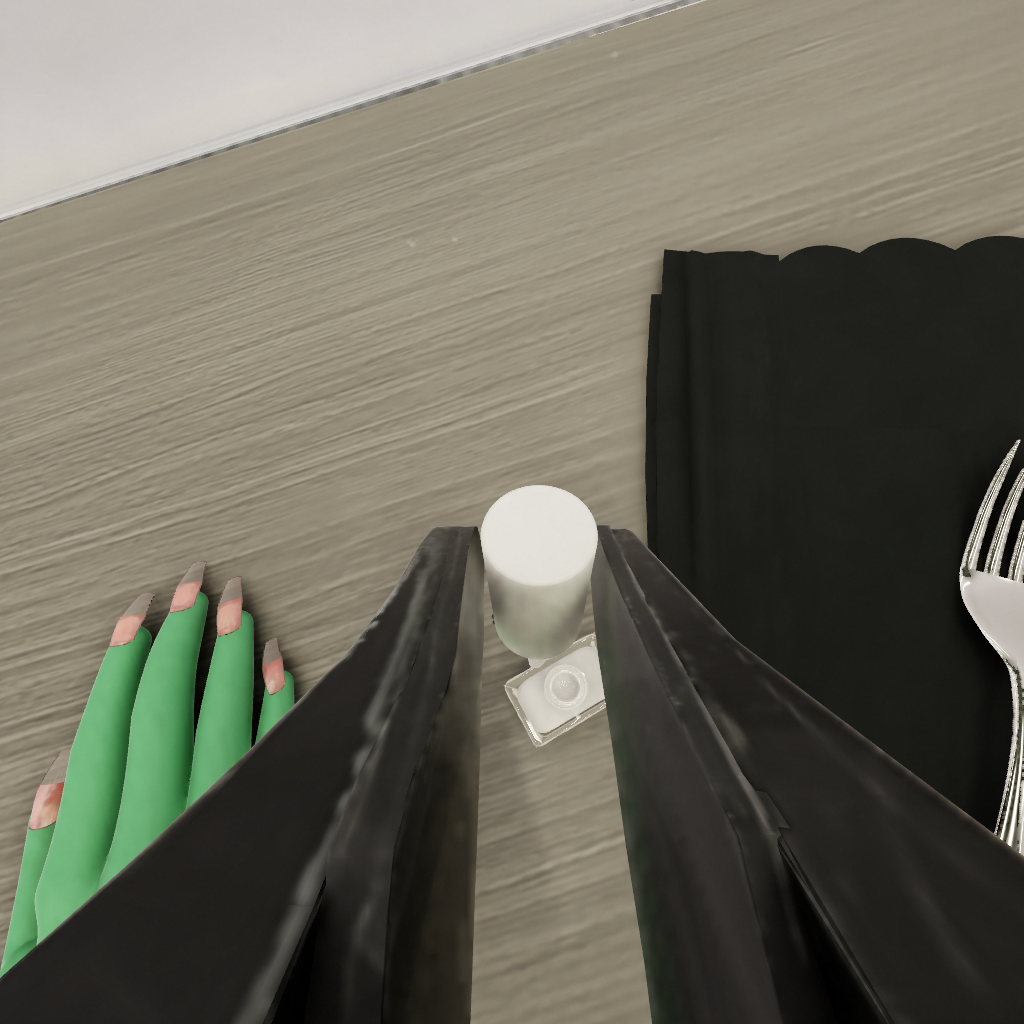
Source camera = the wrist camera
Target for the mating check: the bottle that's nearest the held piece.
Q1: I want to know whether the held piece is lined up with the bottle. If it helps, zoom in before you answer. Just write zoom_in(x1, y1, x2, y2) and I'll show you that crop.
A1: zoom_in(470, 580, 620, 730)
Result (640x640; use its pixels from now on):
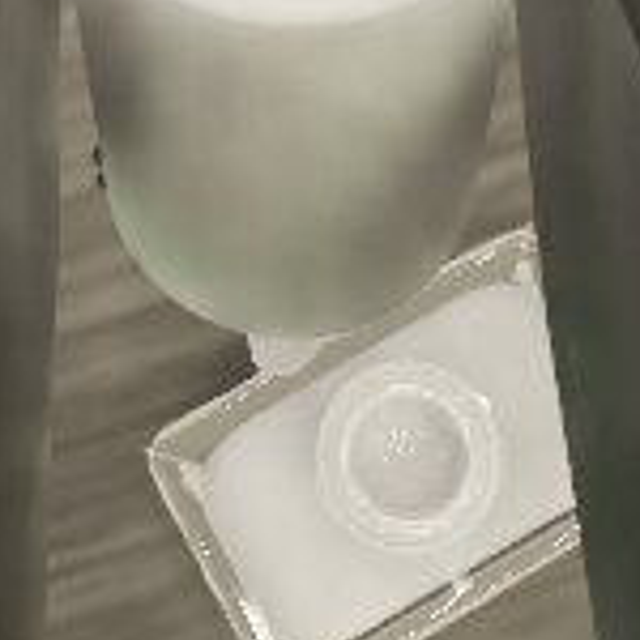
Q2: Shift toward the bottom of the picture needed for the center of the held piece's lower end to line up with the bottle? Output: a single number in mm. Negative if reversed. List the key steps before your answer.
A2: Bottom at [287, 355], bottle at [407, 456]
Gap along the axis ≈ 26.7 mm
Pushed straight in, it lands at [312, 384]
Its miss has a component of 71.8 px toward the top of the picture
Scale that way ≈ 16.64 px/mm
Offset = 71.8 / 16.64 = 4.3 mm
Answer: 4.3
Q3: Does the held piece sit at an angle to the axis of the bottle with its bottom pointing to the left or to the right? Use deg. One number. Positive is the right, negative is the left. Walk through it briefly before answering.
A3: Bottom at [287, 355]
30 mm back along its center line: [290, 131]
If it were straight, that would be at [243, 302]
The difference has a component of 47.6 px to the right
At about 24.47 px/mm, that's 47.6 / 24.47 = 1.9 mm
Its top leans asin(1.9 / 30) = 4° that way, so its bottom points to the left
Answer: -4
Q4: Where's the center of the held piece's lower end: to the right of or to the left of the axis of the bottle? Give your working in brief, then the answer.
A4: Bottom at [287, 355], bottle at [407, 456]
Gap along the axis ≈ 26.7 mm
Pushed straight in, it lands at [312, 384]
Its miss has a component of 93.8 px to the left
Scale that way ≈ 15.94 px/mm
Offset = 93.8 / 15.94 = 5.9 mm
Answer: left
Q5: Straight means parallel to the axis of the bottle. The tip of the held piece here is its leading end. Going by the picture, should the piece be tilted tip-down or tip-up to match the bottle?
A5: tip-up
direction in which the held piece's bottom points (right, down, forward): [0.04, 0.55, 0.84]
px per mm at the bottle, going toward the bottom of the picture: 16.8
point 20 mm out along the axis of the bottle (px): [404, 445]
